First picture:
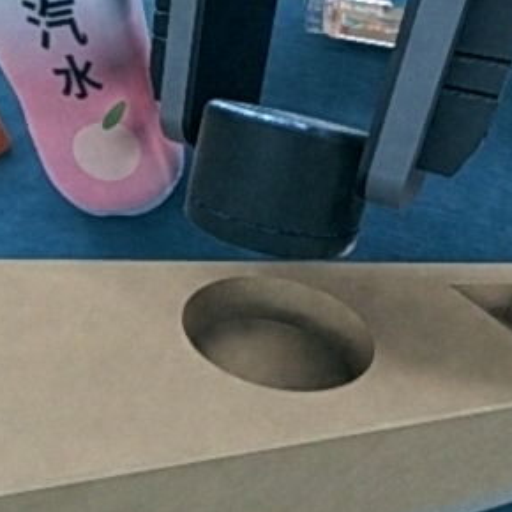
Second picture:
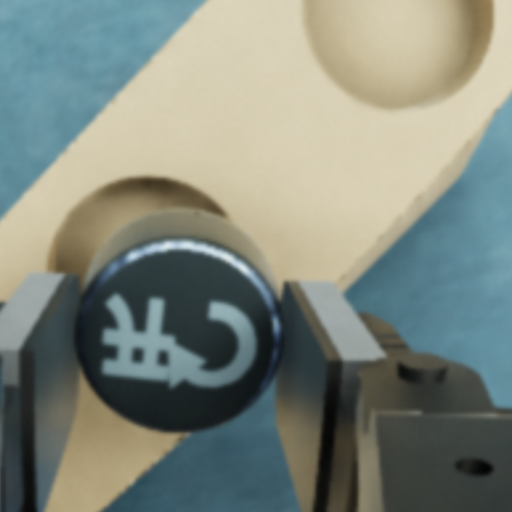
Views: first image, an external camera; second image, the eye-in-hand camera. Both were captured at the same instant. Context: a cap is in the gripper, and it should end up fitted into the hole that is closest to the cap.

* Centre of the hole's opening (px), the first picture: (279, 322)
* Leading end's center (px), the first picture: (270, 224)
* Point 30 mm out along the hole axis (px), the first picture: (313, 167)
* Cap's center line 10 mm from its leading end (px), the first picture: (282, 170)
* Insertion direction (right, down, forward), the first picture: [-0.18, 0.92, 0.36]
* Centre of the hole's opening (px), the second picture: (147, 277)
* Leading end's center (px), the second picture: (179, 302)
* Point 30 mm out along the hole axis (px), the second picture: (141, 320)
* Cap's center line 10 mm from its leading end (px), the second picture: (179, 322)
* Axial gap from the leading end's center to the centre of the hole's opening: 18.0 mm
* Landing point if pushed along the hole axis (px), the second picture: (179, 278)
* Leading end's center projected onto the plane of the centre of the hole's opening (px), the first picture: (254, 310)
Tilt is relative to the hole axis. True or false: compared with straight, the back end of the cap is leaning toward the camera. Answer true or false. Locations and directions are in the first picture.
false
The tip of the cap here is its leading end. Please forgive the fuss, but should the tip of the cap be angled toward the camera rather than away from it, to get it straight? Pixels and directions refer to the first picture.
No
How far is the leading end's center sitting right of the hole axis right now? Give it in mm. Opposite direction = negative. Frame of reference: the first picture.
-5.2
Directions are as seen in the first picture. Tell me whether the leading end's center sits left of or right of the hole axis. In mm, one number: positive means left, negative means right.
5.2
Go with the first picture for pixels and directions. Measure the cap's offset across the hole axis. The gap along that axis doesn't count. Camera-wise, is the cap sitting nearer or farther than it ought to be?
farther
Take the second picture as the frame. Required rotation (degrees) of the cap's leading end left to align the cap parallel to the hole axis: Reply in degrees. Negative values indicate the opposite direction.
1
